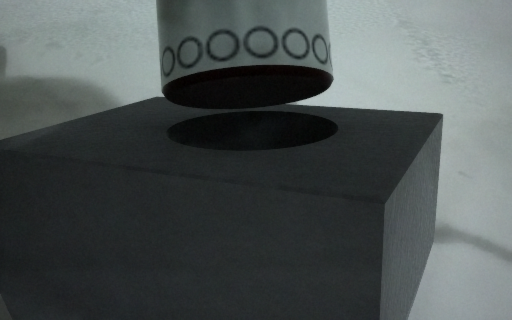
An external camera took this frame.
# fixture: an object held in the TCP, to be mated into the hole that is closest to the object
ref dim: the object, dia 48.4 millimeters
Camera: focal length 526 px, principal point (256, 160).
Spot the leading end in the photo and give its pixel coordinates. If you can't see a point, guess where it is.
(248, 94)
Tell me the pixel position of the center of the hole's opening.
(252, 127)
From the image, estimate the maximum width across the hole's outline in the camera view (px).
172
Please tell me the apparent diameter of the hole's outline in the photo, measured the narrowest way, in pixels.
39
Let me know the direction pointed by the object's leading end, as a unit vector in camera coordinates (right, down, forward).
[0.07, 0.99, -0.08]
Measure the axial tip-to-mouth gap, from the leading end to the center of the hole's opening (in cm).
1.03
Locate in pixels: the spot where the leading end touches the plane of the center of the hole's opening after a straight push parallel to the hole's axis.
(249, 129)
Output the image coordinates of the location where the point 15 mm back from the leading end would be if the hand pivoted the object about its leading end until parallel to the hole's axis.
(246, 40)
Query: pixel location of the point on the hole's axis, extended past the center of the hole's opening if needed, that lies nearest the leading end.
(251, 93)
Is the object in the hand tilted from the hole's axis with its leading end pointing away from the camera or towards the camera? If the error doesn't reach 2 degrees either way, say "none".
Towards
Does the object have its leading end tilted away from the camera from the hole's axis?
No
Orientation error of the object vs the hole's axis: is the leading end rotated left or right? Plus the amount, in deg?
2.4 degrees right
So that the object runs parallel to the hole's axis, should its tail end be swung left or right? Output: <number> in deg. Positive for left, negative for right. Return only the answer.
-2.4
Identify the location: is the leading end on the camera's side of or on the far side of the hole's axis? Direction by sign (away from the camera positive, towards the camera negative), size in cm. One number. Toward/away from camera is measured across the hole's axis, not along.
-0.26
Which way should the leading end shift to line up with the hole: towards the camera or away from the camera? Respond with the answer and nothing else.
Away
